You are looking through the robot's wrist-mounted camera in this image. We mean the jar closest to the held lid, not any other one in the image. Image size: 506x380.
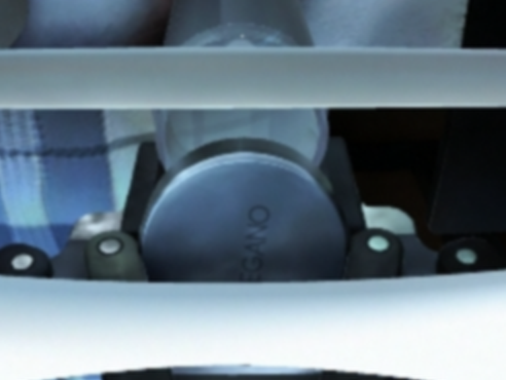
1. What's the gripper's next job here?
Tilt the held lid's tail end 15 degrees away from the camera, pivoting on its leading end. Shift the held lid 19 mm toward the camera. Then push it straight on.
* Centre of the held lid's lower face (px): (243, 230)
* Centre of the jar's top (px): (241, 138)
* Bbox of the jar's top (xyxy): [154, 58, 329, 208]
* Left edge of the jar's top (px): (154, 142)
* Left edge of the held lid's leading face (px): (145, 233)
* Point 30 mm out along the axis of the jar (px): (245, 225)
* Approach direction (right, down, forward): [-0.01, -0.46, 0.89]
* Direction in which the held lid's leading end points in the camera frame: [0.00, -0.21, 0.98]
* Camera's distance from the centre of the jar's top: 13.8 cm
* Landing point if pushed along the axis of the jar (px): (242, 208)
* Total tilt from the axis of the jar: 15 degrees
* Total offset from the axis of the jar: 19 mm
